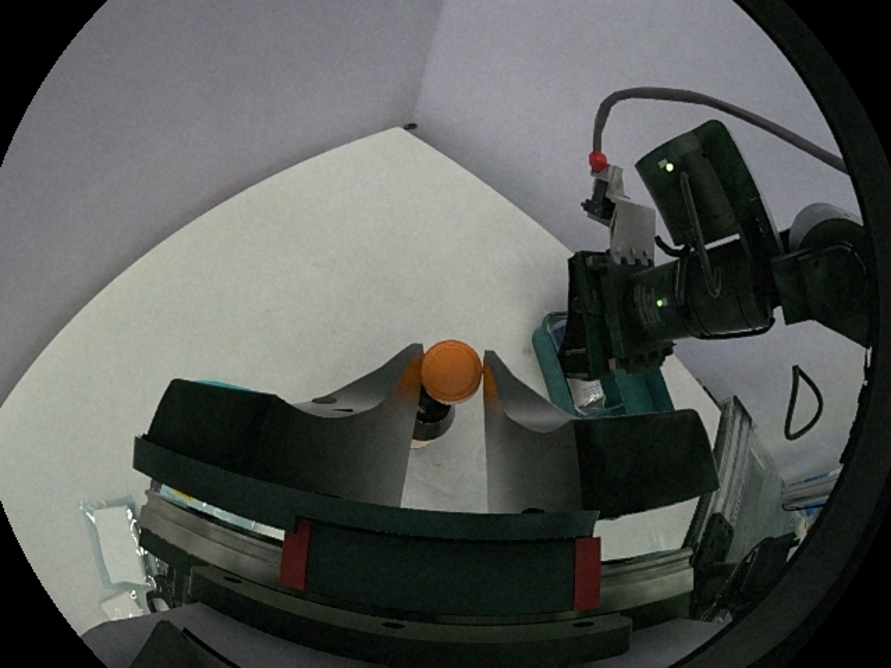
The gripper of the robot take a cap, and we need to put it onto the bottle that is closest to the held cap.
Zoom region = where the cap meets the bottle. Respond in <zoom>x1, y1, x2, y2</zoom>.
<zoom>350, 310, 490, 450</zoom>
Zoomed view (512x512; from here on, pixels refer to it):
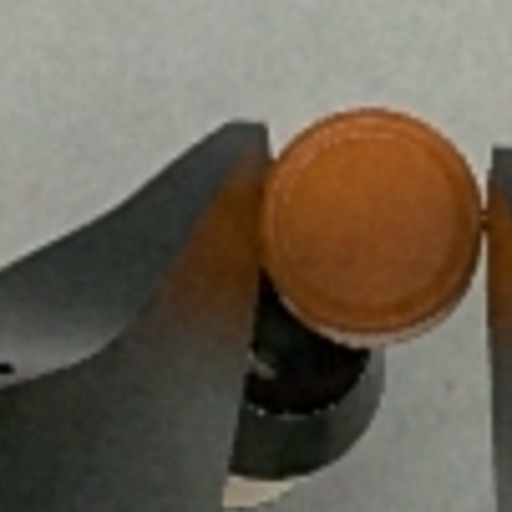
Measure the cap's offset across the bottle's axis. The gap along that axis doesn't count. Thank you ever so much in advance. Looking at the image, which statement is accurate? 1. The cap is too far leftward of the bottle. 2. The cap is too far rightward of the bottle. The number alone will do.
2
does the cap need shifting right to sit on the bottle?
no
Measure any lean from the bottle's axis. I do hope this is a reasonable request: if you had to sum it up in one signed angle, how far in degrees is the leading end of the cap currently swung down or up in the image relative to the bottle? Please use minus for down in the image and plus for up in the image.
+11.1°
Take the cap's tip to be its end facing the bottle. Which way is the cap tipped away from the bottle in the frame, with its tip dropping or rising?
rising
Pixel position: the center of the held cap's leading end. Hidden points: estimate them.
[373, 239]
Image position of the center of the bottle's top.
[307, 305]
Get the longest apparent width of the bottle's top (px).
154 px
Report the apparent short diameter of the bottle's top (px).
143 px
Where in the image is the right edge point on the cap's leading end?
[481, 243]
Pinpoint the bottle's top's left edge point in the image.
[231, 299]
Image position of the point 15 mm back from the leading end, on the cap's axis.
[369, 220]
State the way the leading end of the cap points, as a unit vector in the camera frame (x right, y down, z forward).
[0.05, 0.27, 0.96]
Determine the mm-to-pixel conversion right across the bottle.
6.3
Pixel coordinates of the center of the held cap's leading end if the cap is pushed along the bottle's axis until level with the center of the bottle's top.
[325, 300]
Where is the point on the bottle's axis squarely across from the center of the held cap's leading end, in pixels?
[353, 244]
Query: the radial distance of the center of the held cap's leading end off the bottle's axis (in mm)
2.9 mm
